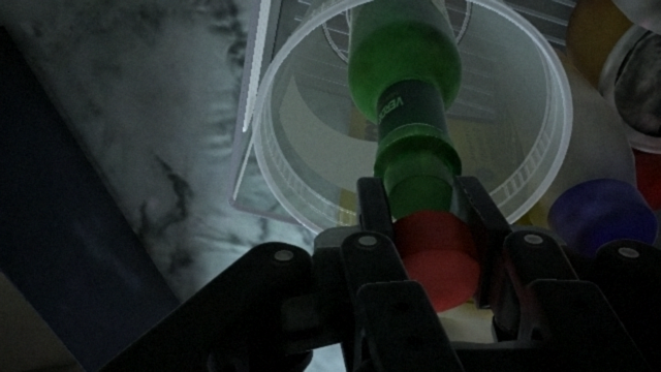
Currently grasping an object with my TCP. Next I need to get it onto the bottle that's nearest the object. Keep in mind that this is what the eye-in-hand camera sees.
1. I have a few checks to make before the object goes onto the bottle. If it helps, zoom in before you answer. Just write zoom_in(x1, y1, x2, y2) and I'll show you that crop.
zoom_in(360, 80, 550, 270)
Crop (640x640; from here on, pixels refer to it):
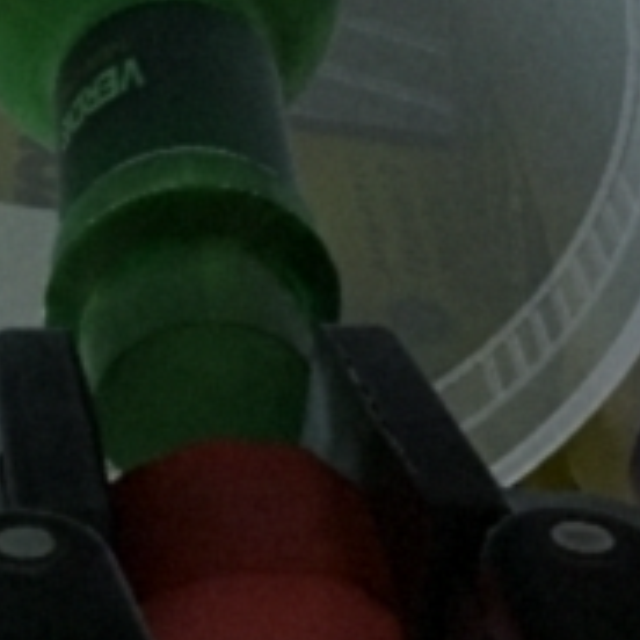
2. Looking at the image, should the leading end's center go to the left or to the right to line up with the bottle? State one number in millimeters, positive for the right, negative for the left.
0.0
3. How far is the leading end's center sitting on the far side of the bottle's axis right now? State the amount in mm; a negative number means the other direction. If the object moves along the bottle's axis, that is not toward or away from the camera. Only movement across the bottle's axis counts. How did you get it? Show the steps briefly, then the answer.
Leading end at (220, 551), bottle at (204, 415)
Gap along the axis ≈ 21.0 mm
Pushed straight on, it lands at (201, 388)
Its miss has a component of 27.4 px nearer to the camera
Scale that way ≈ 8.86 px/mm
Offset = 27.4 / 8.86 = 3.1 mm
So: -3.1
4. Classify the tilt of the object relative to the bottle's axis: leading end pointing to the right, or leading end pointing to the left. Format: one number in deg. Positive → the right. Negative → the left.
-5
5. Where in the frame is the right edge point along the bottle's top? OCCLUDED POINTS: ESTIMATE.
(322, 402)
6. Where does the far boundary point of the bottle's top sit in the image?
(214, 501)
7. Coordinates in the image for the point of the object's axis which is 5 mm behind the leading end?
(230, 594)
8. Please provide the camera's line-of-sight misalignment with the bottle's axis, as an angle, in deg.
39
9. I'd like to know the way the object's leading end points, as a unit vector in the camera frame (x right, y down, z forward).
[-0.03, -0.59, 0.81]
